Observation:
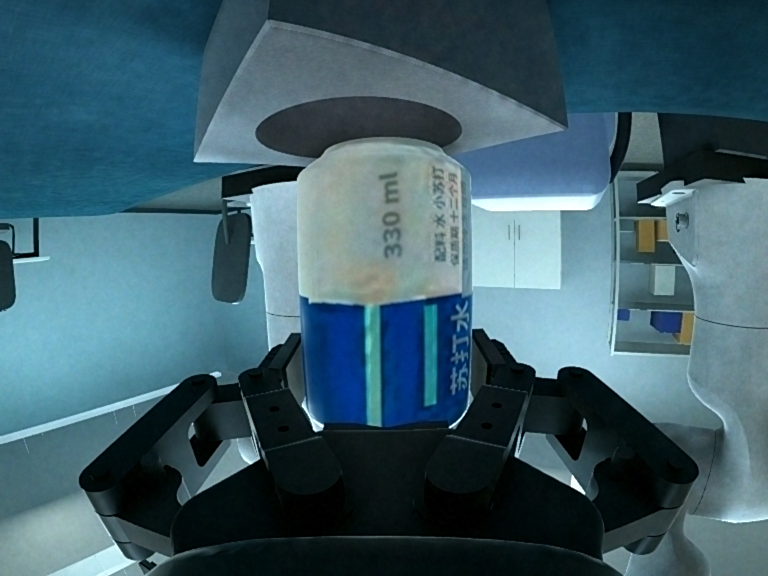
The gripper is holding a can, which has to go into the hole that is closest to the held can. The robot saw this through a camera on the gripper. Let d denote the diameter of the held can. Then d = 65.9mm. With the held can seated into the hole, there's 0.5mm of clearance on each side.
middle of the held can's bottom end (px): (383, 154)
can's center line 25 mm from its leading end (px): (384, 218)
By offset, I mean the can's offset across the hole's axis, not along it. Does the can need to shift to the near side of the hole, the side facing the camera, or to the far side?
near
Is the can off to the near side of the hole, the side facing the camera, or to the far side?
far
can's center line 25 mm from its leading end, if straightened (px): (384, 218)
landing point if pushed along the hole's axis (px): (383, 152)
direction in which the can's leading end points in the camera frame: [-0.02, -0.99, -0.10]
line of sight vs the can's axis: 75°
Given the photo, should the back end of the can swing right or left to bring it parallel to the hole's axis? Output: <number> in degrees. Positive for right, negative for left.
0
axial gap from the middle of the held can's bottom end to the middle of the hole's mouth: 1 mm
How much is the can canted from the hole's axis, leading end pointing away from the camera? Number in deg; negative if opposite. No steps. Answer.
0
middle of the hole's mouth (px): (358, 136)
